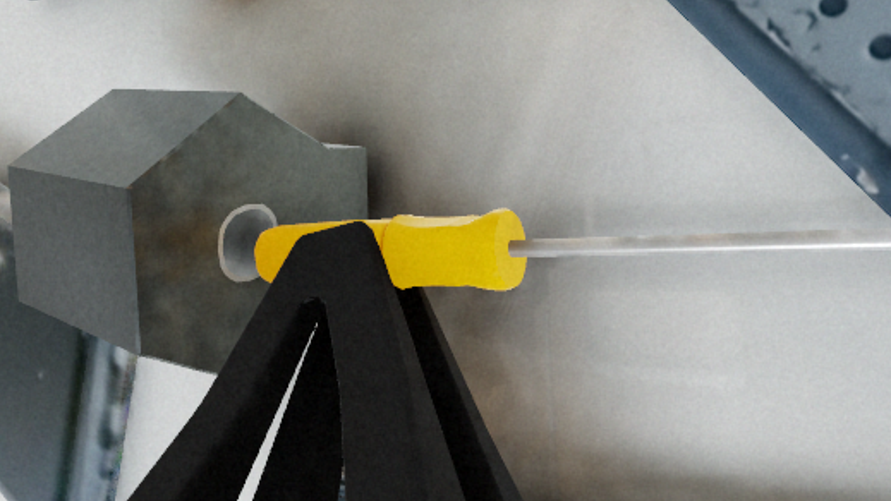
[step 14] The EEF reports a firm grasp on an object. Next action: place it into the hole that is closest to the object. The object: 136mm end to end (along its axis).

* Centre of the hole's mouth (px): (249, 242)
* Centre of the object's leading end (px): (268, 255)
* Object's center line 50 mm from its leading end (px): (504, 248)
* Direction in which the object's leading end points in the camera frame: [-0.82, 0.11, 0.56]
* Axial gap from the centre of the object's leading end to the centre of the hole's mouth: 6.7 mm
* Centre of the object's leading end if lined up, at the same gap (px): (271, 247)
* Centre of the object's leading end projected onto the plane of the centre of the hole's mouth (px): (246, 249)

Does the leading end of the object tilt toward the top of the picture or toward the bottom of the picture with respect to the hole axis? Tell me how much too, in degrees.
Down, 11.2°

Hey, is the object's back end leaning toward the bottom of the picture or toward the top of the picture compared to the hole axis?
Up

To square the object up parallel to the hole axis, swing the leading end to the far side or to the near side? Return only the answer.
Far side

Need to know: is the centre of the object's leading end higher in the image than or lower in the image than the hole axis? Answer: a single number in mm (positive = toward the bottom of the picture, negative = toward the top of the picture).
+1.5
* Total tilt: 12.1°
